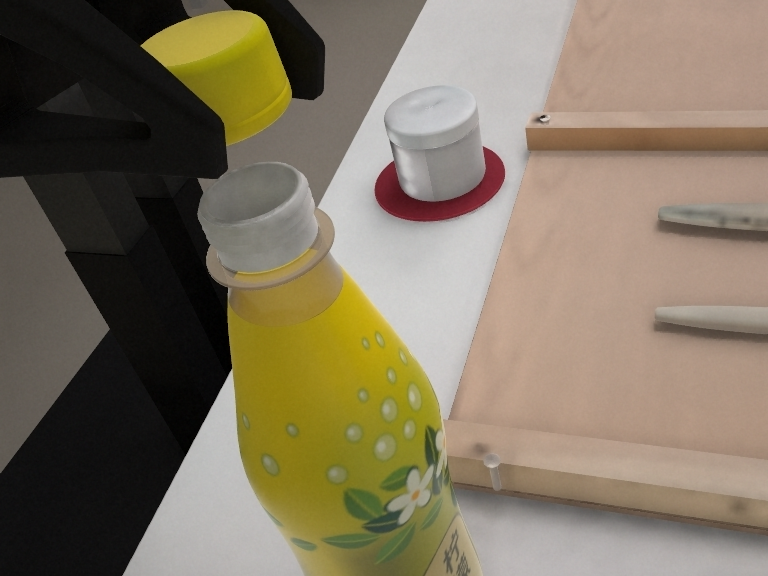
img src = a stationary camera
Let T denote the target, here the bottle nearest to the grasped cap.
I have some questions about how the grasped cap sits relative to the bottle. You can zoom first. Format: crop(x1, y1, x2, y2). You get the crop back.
crop(100, 0, 360, 260)
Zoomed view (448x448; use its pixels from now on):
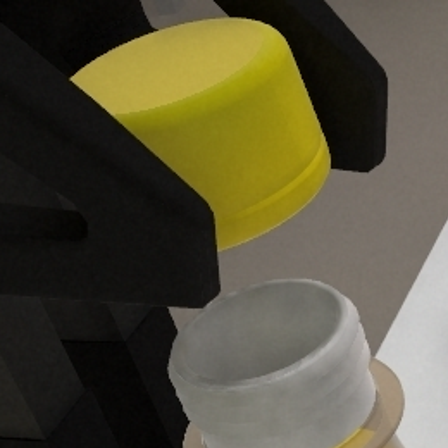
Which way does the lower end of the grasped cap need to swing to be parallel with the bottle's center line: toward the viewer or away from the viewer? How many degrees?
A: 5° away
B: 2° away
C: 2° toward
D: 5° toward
B
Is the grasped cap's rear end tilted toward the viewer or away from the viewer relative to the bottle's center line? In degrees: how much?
2° away
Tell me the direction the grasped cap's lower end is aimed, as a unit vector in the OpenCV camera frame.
[0.22, 0.75, 0.63]
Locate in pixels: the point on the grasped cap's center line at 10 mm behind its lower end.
(187, 125)
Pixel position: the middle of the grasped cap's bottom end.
(215, 197)
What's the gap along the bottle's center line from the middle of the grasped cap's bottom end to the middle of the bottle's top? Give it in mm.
19 mm
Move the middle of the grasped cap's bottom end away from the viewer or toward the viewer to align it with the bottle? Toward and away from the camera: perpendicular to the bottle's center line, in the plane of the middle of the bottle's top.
toward
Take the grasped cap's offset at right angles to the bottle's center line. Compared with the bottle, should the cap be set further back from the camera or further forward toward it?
Further forward
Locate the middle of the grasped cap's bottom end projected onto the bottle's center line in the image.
(211, 207)
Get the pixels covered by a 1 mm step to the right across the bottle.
7.4
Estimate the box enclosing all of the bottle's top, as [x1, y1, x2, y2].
[169, 276, 350, 391]
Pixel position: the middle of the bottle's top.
(259, 331)
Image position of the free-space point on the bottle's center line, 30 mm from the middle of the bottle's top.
(182, 131)
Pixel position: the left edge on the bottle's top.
(167, 363)
